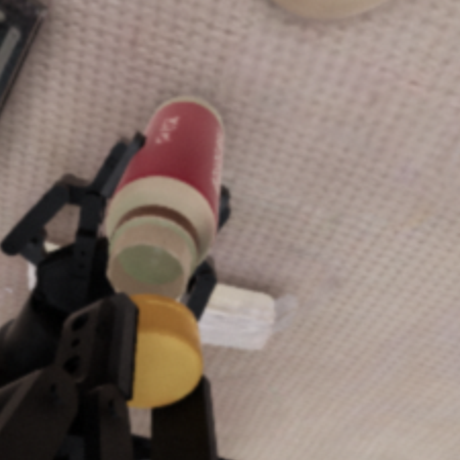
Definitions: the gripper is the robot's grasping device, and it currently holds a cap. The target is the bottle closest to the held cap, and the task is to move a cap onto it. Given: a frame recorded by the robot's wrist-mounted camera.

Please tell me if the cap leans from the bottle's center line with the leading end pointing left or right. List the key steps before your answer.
Leading end at (145, 334)
10 mm back along its center line: (145, 355)
If it were straight, that would be at (140, 355)
The difference has a component of 5.3 px right
At about 2.86 px/mm, that's 5.3 / 2.86 = 1.9 mm
Its tail end leans asin(1.9 / 10) = 11° that way, so its leading end points left
Answer: Left

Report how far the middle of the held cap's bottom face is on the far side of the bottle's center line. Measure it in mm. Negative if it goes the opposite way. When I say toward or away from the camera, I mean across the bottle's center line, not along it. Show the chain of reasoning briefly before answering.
Leading end at (145, 334), bottle at (147, 275)
Gap along the axis ≈ 25.3 mm
Pushed straight on, it lands at (155, 290)
Its miss has a component of 12.8 px away from the camera
Scale that way ≈ 1.87 px/mm
Offset = 12.8 / 1.87 = 6.8 mm
Answer: 6.8

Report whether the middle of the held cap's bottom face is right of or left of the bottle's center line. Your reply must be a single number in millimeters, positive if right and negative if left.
4.5

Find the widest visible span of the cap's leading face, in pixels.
108

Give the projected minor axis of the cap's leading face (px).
77

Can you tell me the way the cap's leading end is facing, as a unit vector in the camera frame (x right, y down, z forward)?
[-0.06, -0.56, 0.83]
